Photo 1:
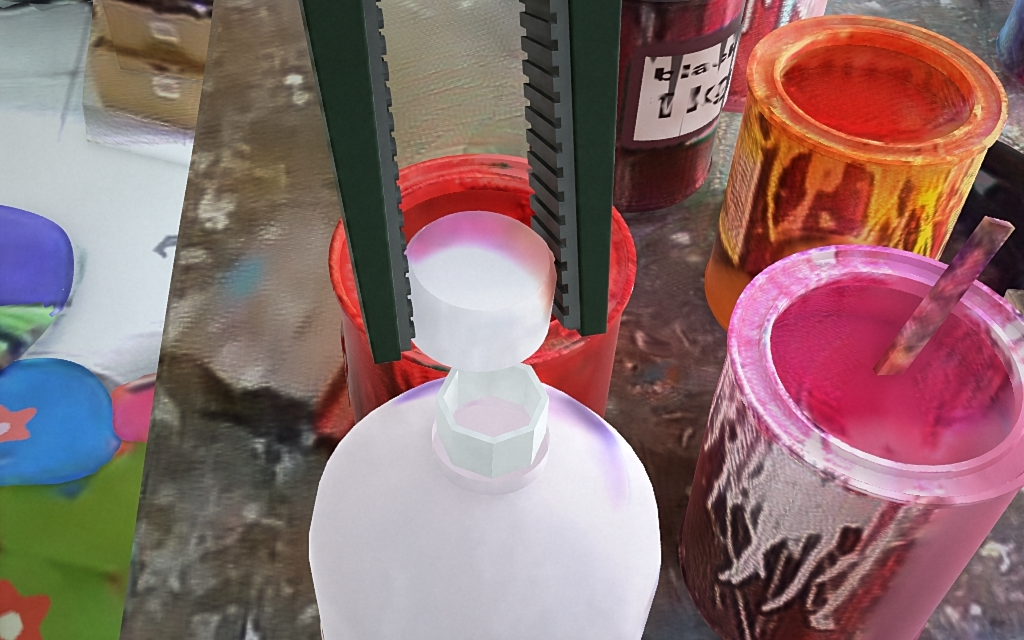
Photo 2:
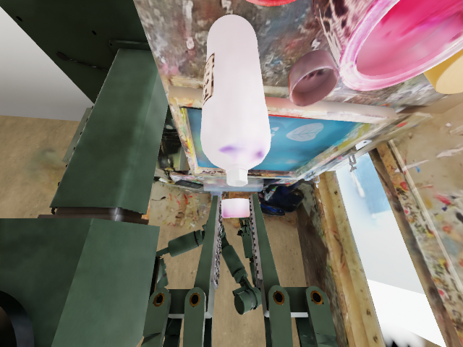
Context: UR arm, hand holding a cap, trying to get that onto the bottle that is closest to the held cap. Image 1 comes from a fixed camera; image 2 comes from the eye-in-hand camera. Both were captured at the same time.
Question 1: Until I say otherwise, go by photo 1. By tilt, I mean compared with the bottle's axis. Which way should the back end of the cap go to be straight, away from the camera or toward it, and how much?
Away from the camera, 4 degrees.

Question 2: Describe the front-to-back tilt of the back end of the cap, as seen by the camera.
Leaning toward the camera

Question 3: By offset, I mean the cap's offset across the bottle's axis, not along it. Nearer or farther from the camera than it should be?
farther

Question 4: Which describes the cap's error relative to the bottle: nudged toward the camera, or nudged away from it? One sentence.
It's nudged away from the camera.

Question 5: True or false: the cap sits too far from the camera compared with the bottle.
True

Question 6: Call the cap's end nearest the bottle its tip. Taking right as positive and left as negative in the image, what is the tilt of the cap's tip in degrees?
-2°

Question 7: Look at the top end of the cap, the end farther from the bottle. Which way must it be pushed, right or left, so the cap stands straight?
Left

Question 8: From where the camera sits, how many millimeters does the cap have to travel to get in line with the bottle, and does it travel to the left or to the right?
3.5 mm, to the right

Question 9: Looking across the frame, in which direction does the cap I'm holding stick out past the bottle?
To the left.

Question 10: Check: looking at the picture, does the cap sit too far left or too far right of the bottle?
Too far left
